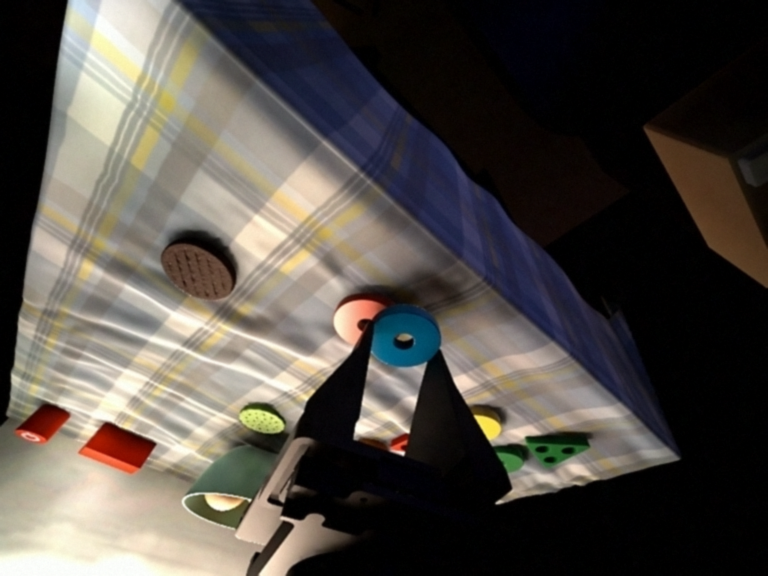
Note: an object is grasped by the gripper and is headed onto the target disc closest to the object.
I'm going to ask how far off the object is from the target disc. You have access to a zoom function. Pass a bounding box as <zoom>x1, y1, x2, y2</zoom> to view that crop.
<zoom>300, 180, 550, 430</zoom>
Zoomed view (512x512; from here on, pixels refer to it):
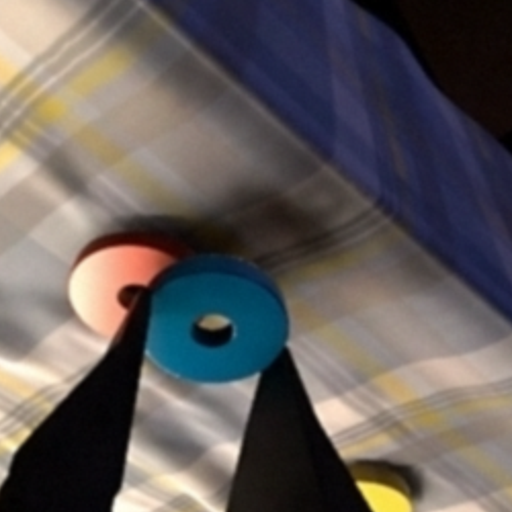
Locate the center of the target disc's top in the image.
(137, 298)
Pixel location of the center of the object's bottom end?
(212, 313)
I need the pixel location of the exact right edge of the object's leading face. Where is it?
(285, 321)
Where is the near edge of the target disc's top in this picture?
(141, 244)
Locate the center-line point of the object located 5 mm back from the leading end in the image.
(212, 324)
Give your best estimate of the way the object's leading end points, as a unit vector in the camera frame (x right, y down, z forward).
[0.06, -0.55, 0.83]
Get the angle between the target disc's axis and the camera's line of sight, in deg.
45.8°
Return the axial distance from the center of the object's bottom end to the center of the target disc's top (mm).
6.2 mm
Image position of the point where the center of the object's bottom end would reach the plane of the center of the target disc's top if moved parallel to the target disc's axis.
(213, 298)
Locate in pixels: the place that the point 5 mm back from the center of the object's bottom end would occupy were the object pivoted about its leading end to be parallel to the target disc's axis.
(211, 325)
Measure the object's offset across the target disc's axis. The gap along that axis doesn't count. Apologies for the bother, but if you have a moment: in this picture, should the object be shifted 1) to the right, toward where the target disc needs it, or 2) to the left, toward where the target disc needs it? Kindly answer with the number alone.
2
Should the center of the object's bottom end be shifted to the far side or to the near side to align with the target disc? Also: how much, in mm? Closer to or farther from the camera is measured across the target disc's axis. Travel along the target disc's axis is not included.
Far side, 4.7 mm
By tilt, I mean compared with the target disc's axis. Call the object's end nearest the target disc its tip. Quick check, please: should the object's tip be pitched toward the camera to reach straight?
Yes
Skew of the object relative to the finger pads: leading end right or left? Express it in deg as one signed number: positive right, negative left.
0.1
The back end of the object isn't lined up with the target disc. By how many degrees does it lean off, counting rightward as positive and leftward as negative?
+1.8°
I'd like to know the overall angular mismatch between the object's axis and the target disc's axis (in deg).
5.1°
